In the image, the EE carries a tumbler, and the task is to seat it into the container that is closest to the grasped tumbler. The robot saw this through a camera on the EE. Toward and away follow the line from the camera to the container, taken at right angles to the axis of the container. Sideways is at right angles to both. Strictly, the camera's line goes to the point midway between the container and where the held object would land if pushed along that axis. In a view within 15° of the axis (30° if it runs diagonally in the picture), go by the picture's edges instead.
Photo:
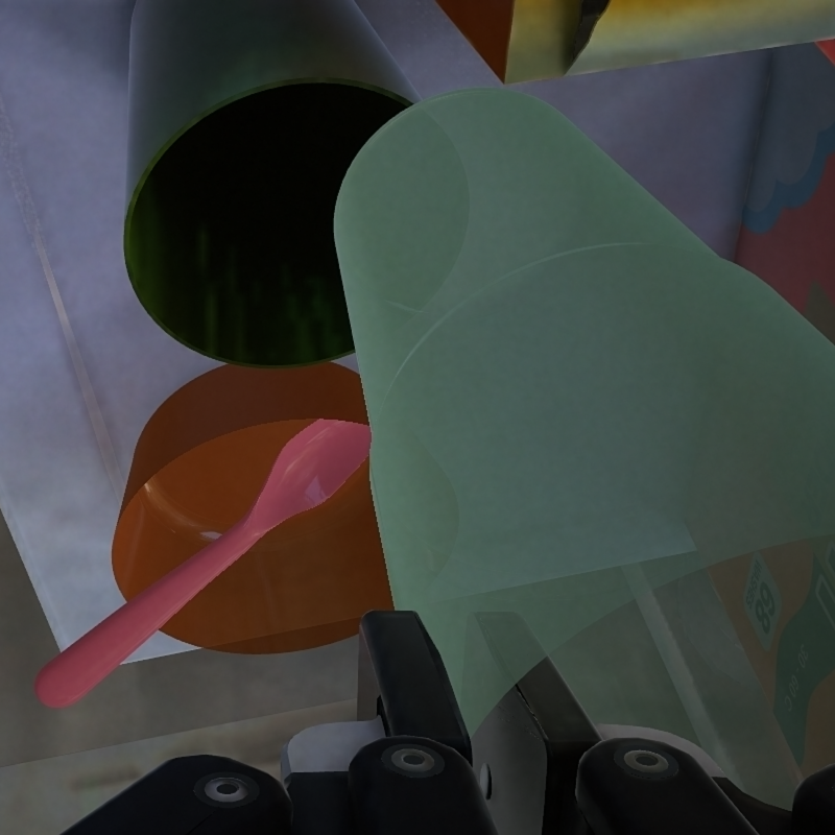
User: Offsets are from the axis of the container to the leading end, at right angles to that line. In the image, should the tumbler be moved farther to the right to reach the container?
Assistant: No
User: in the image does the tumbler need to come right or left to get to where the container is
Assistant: left
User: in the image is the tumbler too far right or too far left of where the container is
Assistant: too far right
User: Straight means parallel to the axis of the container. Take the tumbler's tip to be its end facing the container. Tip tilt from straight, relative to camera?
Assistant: 7° away from the camera.
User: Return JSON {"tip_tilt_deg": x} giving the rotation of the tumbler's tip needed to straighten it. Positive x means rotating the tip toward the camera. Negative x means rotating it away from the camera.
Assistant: {"tip_tilt_deg": 7}
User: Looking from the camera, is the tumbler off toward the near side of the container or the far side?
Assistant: Near side
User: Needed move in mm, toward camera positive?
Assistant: -4.4 mm
